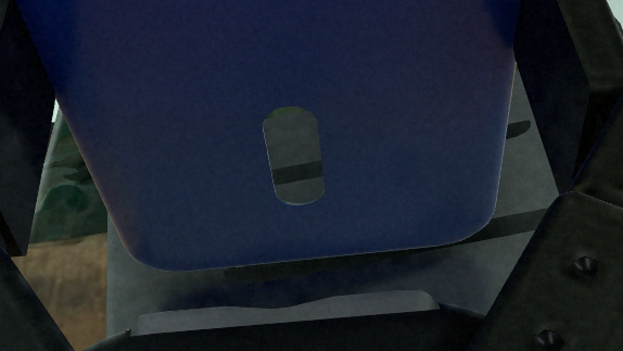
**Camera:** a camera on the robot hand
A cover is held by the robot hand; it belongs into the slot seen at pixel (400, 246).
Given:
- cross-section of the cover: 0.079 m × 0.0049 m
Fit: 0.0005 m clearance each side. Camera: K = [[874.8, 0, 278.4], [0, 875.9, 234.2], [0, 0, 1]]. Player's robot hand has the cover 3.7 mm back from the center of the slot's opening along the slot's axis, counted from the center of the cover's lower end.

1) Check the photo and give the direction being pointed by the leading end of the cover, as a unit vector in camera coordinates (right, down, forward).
[0.12, 0.57, 0.81]
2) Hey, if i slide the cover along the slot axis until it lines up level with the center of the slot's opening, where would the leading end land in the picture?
[312, 265]
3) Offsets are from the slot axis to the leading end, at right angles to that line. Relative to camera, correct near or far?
Far
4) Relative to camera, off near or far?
Near
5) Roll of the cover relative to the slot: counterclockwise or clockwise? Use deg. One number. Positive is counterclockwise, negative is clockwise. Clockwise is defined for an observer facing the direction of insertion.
-6
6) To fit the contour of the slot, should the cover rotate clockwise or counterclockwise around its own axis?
Counterclockwise
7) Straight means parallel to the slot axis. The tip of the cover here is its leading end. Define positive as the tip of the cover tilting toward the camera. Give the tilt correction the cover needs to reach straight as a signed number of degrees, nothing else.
8
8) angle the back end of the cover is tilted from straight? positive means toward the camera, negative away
+8°
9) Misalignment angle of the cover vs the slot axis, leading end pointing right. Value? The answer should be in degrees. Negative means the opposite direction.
-1
